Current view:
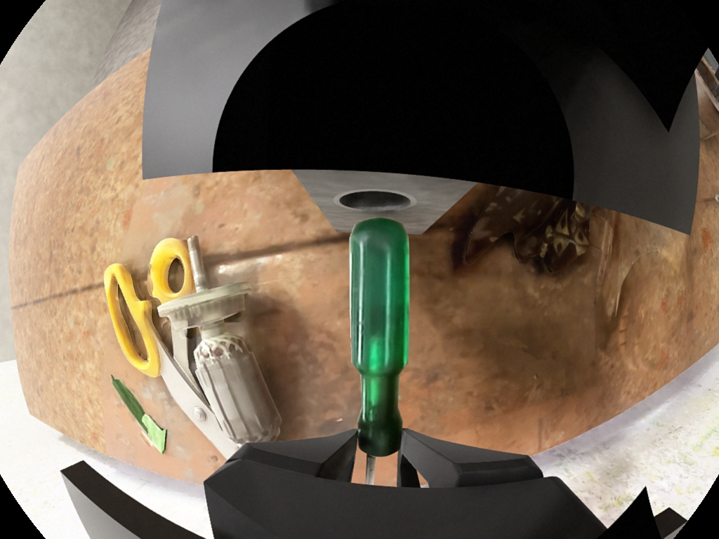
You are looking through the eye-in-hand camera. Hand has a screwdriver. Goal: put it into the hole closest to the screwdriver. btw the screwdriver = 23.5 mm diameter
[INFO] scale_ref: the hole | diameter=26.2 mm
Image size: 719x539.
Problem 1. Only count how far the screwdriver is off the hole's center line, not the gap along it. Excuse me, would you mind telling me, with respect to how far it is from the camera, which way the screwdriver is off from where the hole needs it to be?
Too far from the camera

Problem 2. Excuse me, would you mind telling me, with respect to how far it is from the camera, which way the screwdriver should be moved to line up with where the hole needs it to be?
Nearer the camera

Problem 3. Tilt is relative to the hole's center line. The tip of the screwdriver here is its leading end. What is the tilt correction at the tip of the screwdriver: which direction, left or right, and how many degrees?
Right, 2°

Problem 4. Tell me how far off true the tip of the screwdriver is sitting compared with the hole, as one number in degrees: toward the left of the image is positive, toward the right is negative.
2°

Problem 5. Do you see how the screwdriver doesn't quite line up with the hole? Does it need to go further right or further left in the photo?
It needs to go further left.

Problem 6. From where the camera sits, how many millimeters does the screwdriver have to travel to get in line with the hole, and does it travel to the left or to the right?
1.6 mm, to the left

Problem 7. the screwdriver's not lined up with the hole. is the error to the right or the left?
to the right
